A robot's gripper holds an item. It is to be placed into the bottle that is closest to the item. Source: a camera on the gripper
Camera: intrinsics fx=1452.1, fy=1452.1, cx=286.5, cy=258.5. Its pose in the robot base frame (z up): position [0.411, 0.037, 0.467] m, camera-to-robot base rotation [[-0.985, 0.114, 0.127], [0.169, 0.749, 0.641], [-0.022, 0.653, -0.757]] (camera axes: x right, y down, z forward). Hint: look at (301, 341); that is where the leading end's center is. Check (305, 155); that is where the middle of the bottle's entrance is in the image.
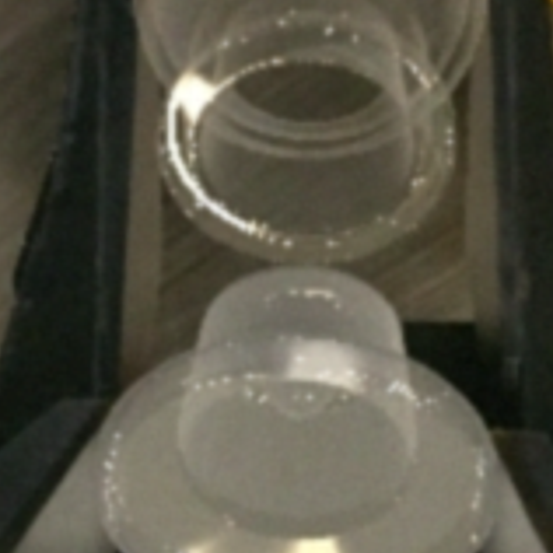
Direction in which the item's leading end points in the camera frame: [0.04, -0.64, 0.77]
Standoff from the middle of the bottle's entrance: 0.0177 m
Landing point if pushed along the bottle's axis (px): (303, 234)
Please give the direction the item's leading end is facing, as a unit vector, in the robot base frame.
[-0.01, 0.02, -1.00]
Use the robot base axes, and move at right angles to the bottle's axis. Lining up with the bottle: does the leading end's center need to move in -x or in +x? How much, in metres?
-x, 0.0021 m
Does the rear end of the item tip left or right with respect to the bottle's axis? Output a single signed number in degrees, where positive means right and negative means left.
-1
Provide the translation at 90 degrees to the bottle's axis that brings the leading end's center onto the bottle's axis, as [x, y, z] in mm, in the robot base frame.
[-2.1, -11.1, 0.0]
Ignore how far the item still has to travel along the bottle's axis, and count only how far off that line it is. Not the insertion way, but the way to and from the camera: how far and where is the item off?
11.3 mm too far from the camera
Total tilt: 1°
